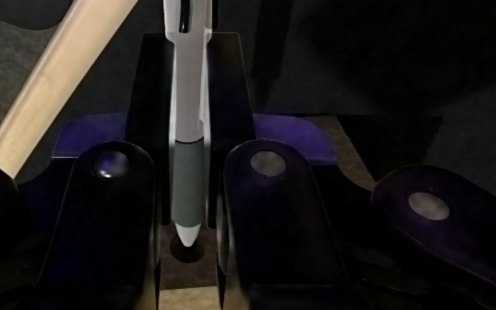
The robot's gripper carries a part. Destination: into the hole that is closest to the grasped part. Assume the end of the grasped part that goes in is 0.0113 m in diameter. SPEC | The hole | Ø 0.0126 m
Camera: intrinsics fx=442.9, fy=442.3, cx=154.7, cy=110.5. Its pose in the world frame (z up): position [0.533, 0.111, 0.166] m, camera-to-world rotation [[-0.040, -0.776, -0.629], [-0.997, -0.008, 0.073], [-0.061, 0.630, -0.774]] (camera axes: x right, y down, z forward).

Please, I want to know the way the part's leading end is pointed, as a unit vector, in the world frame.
[-1.00, 0.00, -0.07]
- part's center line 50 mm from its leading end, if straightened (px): (189,133)
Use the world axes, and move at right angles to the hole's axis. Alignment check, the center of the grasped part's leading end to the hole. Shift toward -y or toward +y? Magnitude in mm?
+y, 0.1 mm
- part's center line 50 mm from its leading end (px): (188,142)
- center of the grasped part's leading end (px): (187,241)
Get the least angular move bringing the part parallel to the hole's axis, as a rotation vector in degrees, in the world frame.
[0, 4, 0]
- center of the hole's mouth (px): (187,246)
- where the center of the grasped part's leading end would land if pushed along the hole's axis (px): (187,245)
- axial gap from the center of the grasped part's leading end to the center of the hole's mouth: 2.4 mm
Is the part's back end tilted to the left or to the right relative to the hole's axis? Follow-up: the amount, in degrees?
0 degrees
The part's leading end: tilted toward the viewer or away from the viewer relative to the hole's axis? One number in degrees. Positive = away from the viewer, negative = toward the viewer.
4
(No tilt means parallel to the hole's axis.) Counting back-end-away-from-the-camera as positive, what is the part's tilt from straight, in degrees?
-4 degrees
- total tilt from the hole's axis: 4 degrees
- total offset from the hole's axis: 0.3 mm
